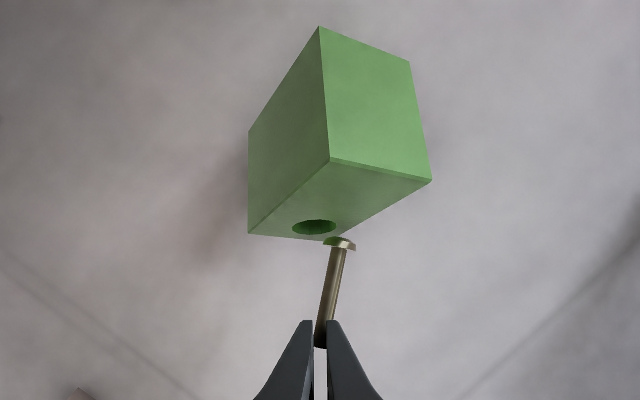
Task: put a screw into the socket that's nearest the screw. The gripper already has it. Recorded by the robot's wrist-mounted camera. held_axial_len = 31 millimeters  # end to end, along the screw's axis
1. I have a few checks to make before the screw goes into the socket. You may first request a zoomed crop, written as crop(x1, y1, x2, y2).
crop(210, 190, 390, 370)
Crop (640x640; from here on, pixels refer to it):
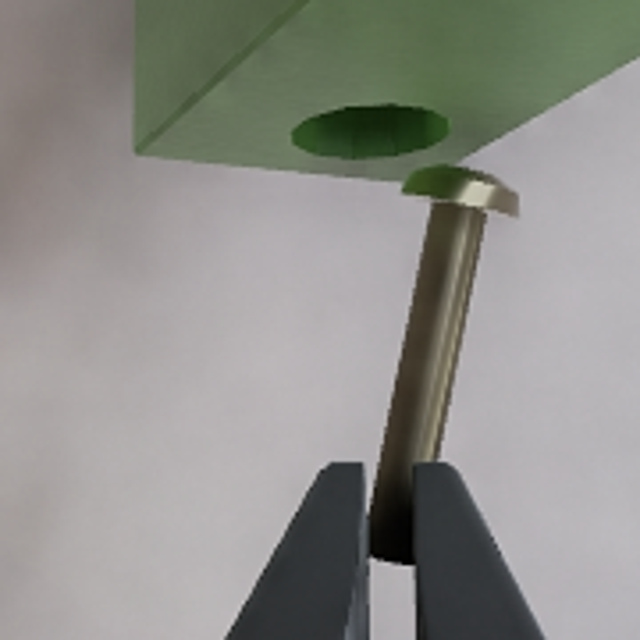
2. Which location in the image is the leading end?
(466, 171)
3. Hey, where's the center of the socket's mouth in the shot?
(371, 133)
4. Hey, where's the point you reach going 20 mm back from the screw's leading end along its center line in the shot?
(417, 415)
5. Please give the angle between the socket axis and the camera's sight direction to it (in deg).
71
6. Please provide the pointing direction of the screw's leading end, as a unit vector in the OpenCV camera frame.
[0.21, -0.96, 0.17]
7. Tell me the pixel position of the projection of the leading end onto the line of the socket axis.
(373, 166)
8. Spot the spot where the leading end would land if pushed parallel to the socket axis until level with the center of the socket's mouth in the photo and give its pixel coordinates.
(463, 138)
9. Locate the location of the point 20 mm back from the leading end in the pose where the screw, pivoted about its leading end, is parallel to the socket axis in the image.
(489, 419)
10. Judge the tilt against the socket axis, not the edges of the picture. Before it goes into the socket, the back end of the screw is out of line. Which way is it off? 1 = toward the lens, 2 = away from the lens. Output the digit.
2
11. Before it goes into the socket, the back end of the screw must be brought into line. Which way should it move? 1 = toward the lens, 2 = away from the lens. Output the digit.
1
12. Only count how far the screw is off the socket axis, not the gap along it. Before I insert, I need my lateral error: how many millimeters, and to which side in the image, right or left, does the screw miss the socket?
7.6 mm, right
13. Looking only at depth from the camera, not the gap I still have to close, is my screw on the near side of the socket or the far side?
It's on the far side.
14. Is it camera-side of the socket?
No.
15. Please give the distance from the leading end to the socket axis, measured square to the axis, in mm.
8.2
